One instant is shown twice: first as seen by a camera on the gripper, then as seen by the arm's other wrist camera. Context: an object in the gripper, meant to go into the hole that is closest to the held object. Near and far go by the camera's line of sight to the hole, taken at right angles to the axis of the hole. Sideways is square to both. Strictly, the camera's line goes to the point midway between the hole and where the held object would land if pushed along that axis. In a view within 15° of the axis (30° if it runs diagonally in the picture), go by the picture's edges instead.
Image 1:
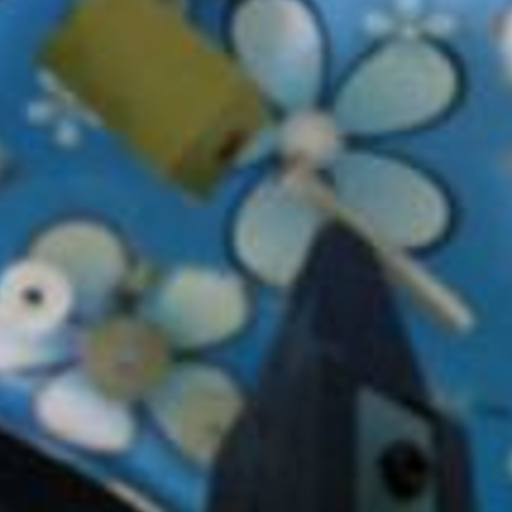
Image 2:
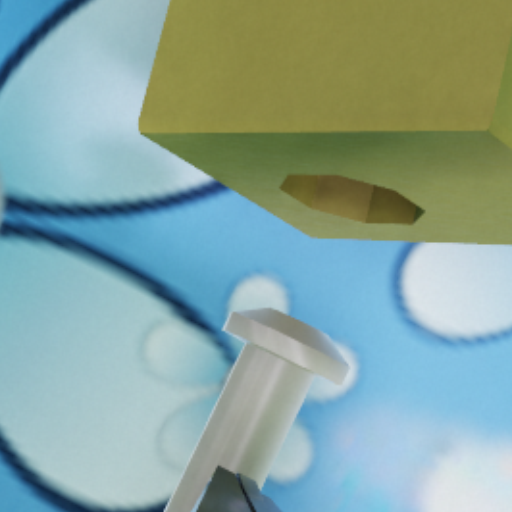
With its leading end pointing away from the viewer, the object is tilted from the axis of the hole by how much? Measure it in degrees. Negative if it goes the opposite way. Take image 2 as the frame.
-10

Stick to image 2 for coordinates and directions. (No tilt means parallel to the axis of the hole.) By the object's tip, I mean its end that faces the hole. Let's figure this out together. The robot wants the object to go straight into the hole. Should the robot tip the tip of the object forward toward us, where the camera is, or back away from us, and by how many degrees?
Back away from us, 10 degrees.

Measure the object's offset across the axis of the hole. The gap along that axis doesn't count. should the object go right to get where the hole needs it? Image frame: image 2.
yes

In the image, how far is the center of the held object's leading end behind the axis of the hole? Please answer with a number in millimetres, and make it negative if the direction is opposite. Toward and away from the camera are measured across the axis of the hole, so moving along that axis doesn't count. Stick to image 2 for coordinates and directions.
3.4
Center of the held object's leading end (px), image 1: [281, 165]
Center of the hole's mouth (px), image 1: [235, 140]
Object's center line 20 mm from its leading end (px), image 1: [383, 254]
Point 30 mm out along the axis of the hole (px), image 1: [391, 275]
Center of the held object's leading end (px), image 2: [298, 321]
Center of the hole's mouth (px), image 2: [351, 199]
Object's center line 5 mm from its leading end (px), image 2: [262, 395]
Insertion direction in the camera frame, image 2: [0.26, -0.94, 0.23]
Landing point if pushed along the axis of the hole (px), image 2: [324, 209]
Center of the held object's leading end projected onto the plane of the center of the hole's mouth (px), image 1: [247, 135]

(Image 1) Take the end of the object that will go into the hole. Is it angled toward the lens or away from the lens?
Toward the lens

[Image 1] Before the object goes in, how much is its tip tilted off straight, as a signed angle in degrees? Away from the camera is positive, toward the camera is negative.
-16°

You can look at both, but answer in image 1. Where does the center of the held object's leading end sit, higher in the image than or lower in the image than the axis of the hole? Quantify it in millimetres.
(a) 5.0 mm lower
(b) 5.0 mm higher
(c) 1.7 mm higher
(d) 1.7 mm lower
c

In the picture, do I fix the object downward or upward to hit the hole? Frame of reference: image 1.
Fix it downward in the picture.
